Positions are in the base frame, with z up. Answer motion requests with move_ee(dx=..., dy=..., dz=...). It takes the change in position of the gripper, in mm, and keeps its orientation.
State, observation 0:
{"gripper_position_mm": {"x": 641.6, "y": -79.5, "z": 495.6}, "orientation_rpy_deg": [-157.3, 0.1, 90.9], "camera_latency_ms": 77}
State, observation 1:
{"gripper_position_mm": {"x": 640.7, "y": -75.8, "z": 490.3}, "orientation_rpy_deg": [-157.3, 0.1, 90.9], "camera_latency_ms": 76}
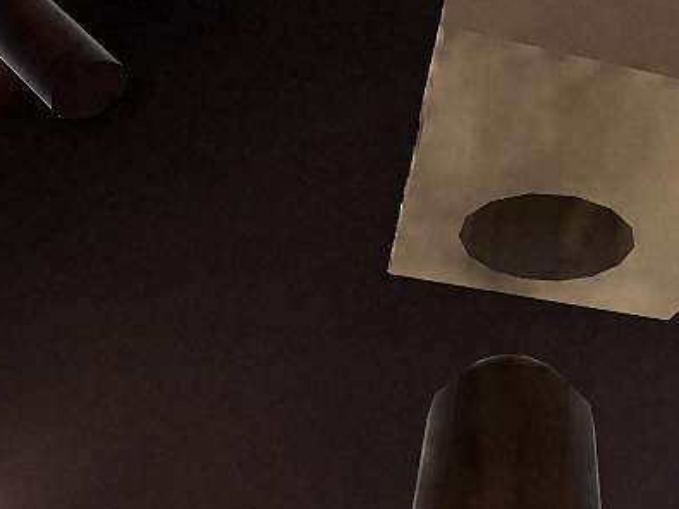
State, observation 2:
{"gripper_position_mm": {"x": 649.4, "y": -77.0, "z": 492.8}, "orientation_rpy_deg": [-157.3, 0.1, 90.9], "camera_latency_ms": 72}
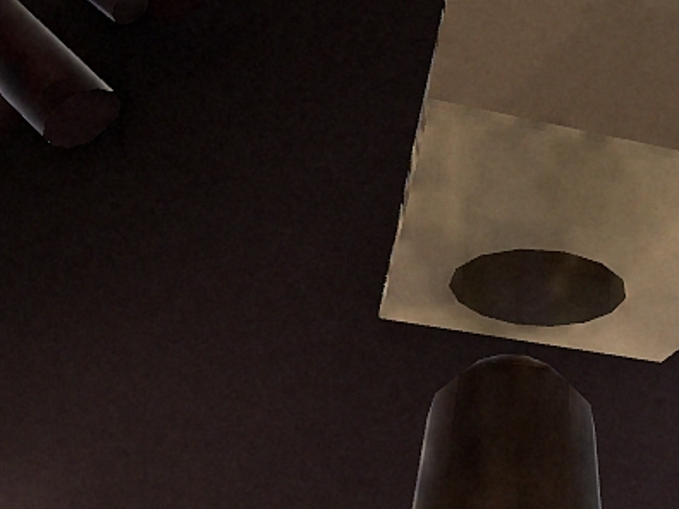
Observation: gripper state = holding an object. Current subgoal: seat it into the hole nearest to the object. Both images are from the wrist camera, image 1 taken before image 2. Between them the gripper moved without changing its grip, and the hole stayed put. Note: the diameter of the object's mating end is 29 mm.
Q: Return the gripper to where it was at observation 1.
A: move_ee(dx=-8.7, dy=1.2, dz=-2.5)

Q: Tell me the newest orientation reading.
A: [-157.3, 0.1, 90.9]
